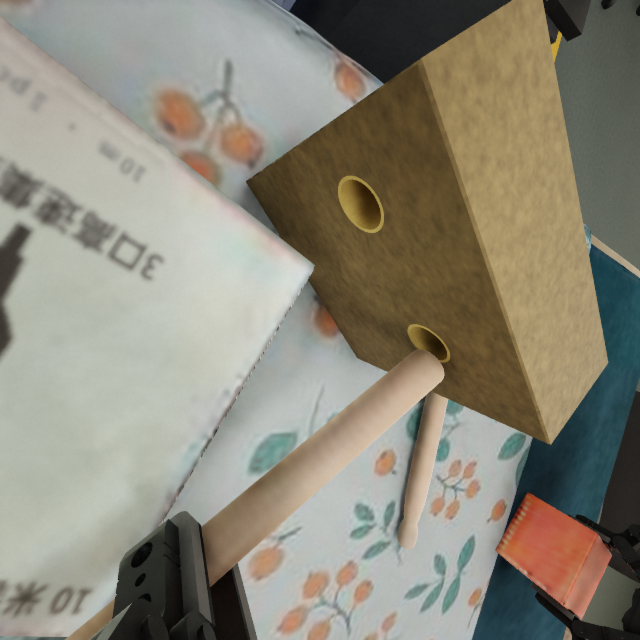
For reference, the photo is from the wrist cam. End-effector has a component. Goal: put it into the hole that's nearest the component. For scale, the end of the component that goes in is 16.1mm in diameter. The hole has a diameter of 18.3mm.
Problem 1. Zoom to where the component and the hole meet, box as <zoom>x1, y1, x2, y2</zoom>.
<zoom>340, 310, 510, 480</zoom>
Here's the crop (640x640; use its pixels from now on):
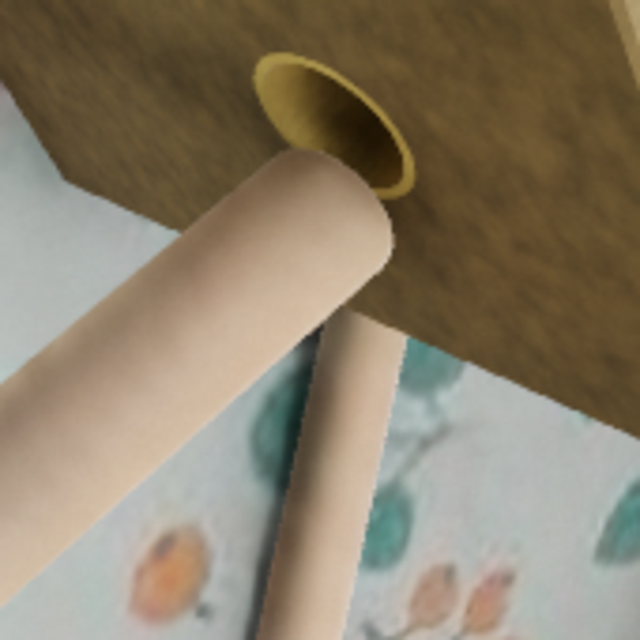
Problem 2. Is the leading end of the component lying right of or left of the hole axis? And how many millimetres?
right, 6.3 mm
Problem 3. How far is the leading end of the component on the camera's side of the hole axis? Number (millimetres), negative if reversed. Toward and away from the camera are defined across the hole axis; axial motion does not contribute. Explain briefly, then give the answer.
Leading end at (353, 189), hole at (330, 126)
Gap along the axis ≈ 2.1 mm
Pushed straight in, it lands at (364, 177)
Its miss has a component of 16.1 px away from the camera
Scale that way ≈ 4.1 px/mm
Offset = 16.1 / 4.1 = 3.9 mm
Answer: -3.9
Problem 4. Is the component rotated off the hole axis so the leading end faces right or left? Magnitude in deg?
right, 6°
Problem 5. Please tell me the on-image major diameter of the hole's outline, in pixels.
173 px
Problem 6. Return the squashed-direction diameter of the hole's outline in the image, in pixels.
76 px
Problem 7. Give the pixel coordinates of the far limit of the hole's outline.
(307, 154)
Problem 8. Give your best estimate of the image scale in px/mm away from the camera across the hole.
4.2
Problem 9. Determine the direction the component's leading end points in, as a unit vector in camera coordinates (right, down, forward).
[0.78, -0.56, 0.27]
